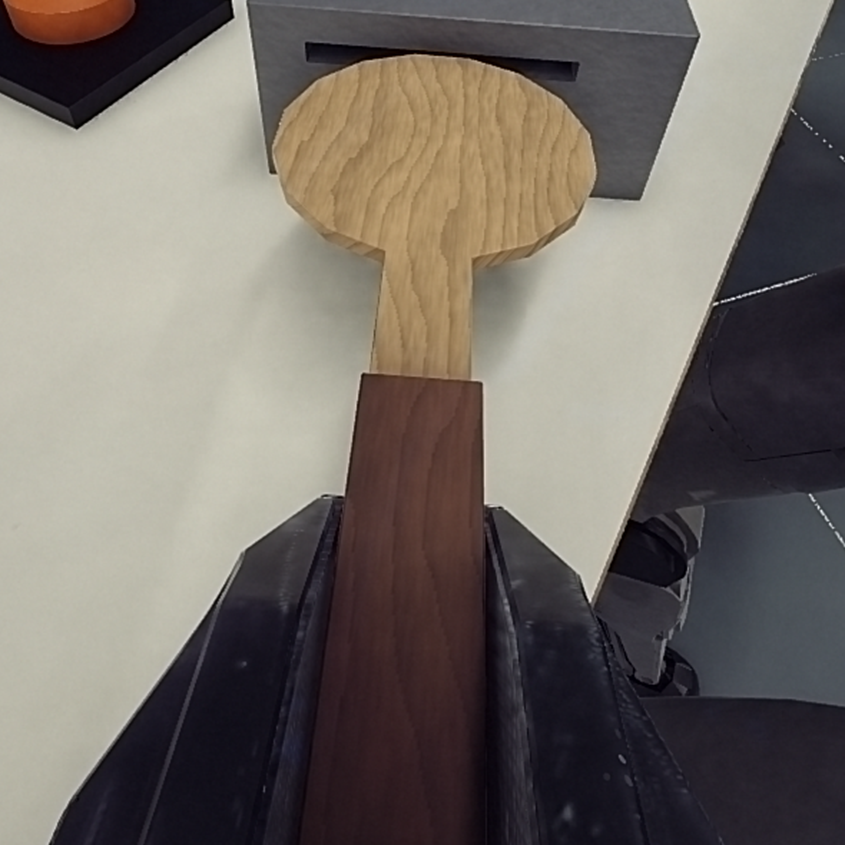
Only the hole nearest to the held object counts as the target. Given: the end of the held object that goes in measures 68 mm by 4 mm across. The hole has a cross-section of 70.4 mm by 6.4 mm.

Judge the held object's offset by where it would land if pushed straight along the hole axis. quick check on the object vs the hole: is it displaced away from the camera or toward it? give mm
toward the camera, 2.7 mm

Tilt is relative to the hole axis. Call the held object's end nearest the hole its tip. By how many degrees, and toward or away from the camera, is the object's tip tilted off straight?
3.5 degrees, away from the camera.

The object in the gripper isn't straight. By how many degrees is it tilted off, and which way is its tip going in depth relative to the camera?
3.5°, tip away from the camera
